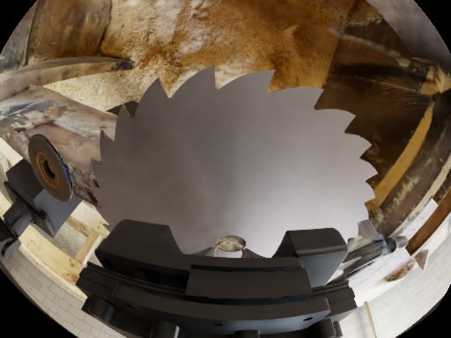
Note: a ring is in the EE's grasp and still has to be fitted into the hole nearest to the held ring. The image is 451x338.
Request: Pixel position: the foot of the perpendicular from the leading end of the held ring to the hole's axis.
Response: (230, 254)
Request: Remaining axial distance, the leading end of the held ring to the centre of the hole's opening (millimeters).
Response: 12.1 mm
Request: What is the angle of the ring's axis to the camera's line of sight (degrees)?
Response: 39.3°
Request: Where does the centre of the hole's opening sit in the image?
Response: (230, 244)
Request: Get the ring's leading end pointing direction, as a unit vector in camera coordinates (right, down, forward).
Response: [0.05, -0.20, 0.98]
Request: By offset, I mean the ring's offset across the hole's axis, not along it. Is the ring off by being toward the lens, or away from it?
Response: Toward the lens, 3.2 mm.
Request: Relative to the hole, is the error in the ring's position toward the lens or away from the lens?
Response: Toward the lens
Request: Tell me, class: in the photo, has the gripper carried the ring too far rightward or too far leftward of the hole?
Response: It has carried it too far leftward.
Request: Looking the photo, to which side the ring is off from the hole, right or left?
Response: Left
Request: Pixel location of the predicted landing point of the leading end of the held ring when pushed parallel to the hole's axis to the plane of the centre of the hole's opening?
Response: (229, 242)
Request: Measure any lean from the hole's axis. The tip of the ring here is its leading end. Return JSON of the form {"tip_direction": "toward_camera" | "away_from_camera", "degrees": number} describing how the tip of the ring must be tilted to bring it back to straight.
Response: {"tip_direction": "toward_camera", "degrees": 19.5}
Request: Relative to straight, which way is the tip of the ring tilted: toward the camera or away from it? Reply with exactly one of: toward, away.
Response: away
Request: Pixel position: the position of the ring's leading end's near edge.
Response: (229, 239)
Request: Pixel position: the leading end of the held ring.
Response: (228, 252)
